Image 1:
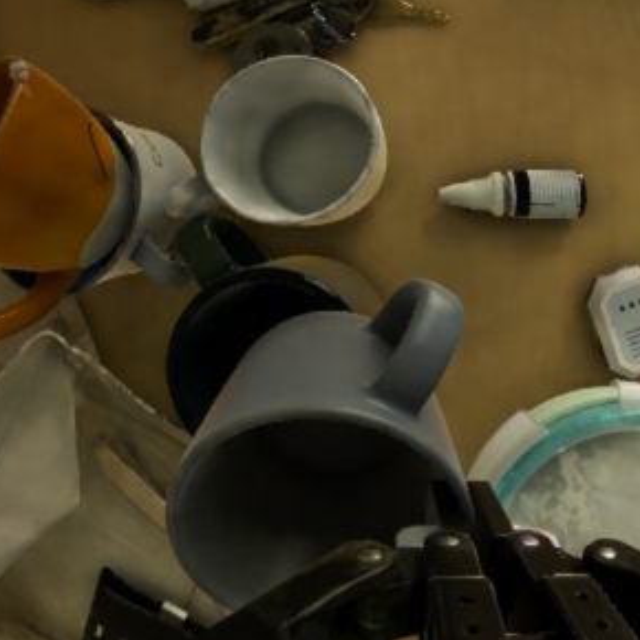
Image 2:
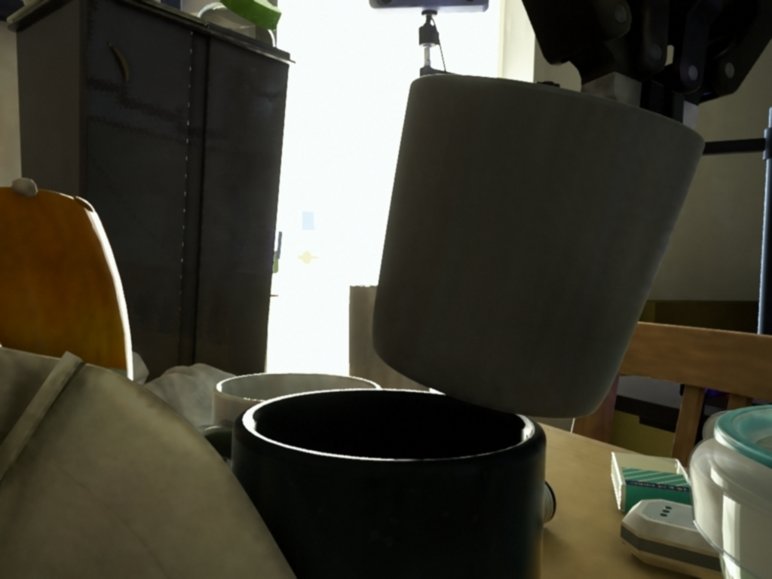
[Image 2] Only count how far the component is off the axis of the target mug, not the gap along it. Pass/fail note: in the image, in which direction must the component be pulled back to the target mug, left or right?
Left
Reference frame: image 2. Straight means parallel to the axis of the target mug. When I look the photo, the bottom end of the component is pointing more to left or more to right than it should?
left
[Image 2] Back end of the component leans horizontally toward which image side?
Right
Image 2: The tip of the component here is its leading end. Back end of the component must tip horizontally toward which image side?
Left
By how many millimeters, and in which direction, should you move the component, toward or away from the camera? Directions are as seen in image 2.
14.5 mm toward the camera
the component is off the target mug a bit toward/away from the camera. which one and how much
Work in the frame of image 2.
away, 14.5 mm
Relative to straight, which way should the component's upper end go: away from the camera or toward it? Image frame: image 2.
Its upper end should go away from the camera.
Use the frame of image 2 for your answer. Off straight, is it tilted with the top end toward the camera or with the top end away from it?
Top toward
